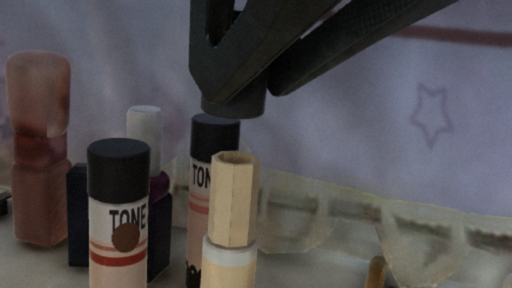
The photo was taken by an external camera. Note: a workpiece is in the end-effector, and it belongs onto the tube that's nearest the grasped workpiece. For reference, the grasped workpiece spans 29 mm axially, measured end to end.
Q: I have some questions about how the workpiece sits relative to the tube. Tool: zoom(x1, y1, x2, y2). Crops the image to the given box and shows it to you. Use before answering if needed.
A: zoom(100, 0, 380, 280)
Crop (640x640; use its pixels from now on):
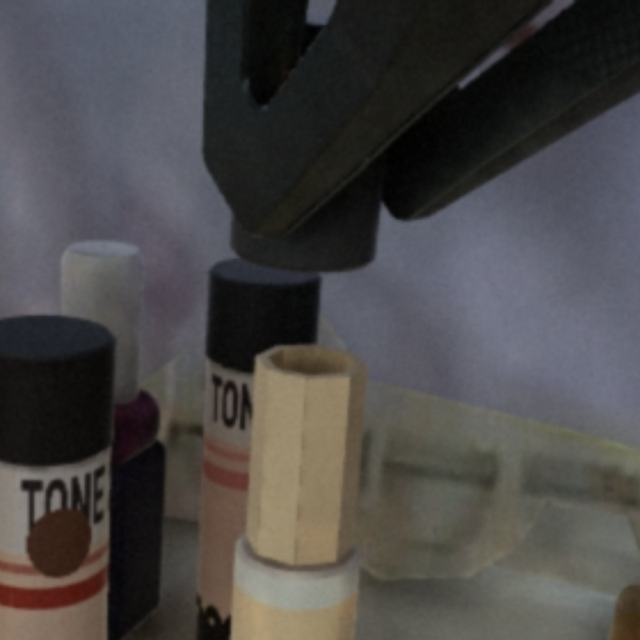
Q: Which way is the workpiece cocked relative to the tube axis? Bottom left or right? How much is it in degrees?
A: left, 1°
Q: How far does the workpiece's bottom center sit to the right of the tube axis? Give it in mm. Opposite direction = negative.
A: -2.0
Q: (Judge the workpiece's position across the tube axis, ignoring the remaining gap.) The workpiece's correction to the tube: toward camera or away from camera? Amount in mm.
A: Toward camera, 3.0 mm.
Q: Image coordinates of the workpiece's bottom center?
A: [302, 255]
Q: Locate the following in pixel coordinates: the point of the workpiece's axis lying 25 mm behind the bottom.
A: [319, 54]
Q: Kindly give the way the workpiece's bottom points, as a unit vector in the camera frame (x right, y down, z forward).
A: [-0.09, 0.95, 0.29]
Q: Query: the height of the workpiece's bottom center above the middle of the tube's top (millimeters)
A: 13.0 mm
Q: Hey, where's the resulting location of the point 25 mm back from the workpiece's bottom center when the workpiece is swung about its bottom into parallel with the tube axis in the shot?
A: [315, 54]
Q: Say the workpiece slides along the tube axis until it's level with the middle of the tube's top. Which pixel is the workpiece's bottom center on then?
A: [296, 352]
